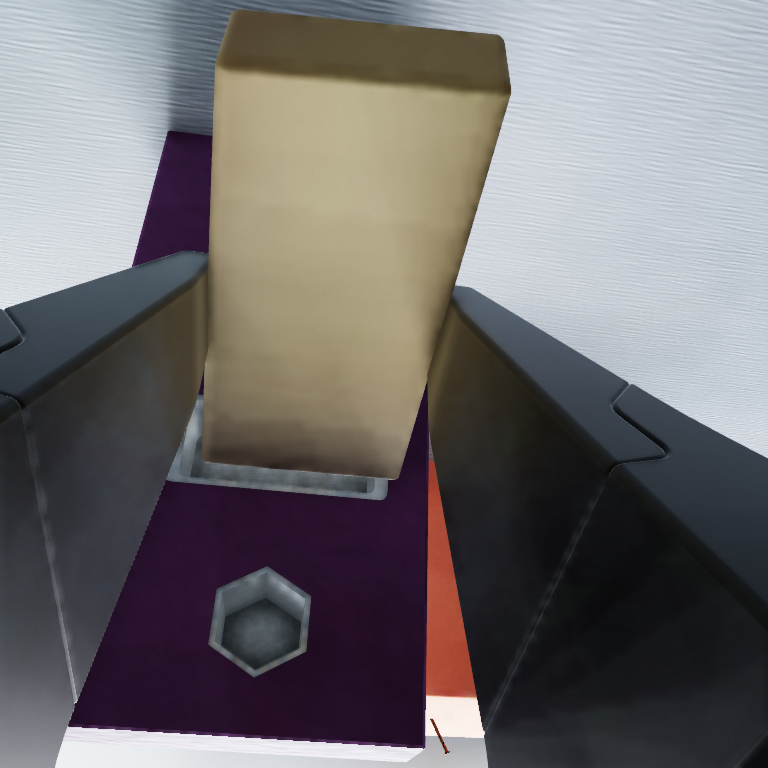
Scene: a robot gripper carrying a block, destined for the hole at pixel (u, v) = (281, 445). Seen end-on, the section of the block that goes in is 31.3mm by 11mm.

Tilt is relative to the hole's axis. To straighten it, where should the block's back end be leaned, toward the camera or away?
It should be leaned toward the camera.
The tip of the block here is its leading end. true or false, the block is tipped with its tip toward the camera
true
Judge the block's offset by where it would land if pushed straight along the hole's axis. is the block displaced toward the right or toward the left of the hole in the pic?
toward the right
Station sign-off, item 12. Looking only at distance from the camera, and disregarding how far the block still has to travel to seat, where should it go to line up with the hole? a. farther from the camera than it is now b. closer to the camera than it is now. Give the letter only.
a
